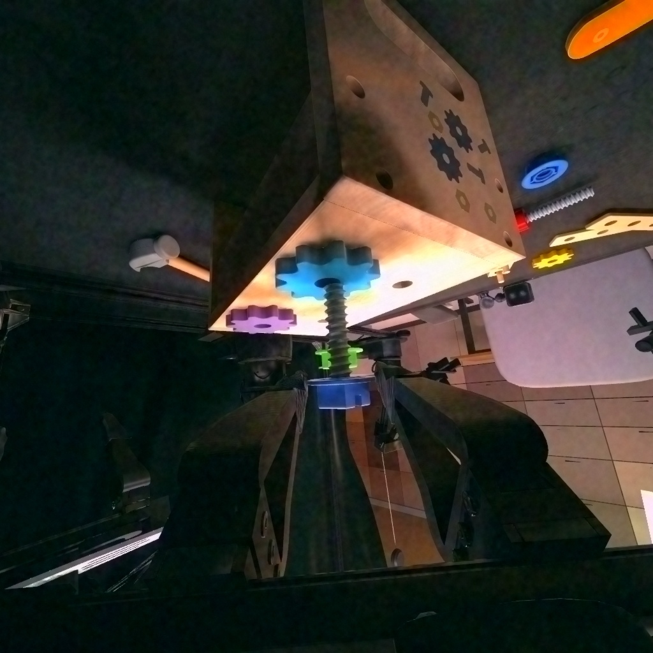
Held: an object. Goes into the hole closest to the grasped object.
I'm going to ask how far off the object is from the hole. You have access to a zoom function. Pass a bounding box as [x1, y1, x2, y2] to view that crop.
[280, 250, 410, 380]
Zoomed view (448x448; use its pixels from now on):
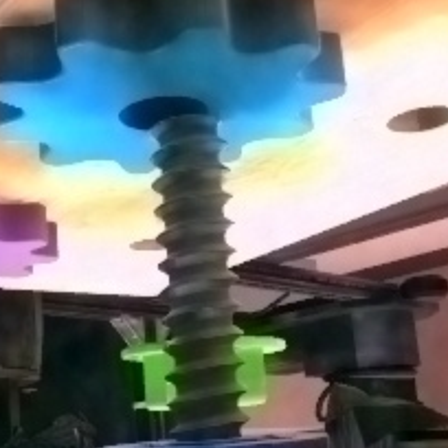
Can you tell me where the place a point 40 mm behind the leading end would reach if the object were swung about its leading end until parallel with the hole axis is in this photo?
(208, 391)
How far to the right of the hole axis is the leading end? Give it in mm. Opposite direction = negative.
2.9
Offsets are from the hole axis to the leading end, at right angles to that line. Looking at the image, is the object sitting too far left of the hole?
No
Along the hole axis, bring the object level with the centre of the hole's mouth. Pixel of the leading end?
(182, 112)
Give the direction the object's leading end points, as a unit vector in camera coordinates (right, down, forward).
[-0.07, -0.99, 0.15]
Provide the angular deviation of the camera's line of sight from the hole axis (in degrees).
67.8 deg
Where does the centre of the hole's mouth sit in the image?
(163, 114)
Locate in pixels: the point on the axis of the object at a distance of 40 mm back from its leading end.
(203, 393)
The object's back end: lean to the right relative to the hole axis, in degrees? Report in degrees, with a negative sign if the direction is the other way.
-1.0
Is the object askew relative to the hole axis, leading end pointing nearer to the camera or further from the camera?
Nearer
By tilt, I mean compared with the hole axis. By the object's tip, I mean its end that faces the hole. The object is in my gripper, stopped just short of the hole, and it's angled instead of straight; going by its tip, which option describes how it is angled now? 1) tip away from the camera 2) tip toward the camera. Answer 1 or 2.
2
